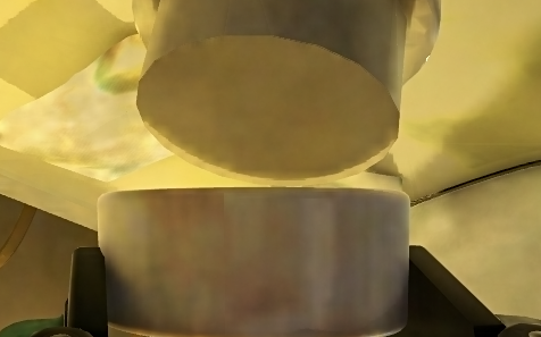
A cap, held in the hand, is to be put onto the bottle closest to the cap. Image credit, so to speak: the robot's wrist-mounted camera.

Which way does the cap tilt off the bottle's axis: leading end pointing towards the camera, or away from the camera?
towards

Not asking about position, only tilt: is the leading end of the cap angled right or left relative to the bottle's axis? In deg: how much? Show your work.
Leading end at (248, 192)
20 mm back along its center line: (248, 290)
If it were straight, that would be at (232, 281)
The difference has a component of 17.8 px right
At about 5.13 px/mm, that's 17.8 / 5.13 = 3.5 mm
Its rear end leans asin(3.5 / 20) = 10° that way, so its leading end points left
Final answer: left, 10°

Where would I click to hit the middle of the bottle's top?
(262, 121)

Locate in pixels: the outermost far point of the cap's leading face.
(236, 196)

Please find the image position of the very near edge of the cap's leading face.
(265, 186)

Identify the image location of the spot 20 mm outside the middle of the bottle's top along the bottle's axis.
(248, 202)

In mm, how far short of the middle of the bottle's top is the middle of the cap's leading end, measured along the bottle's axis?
17.4 mm

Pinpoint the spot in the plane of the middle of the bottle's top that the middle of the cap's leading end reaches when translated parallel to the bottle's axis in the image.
(260, 122)
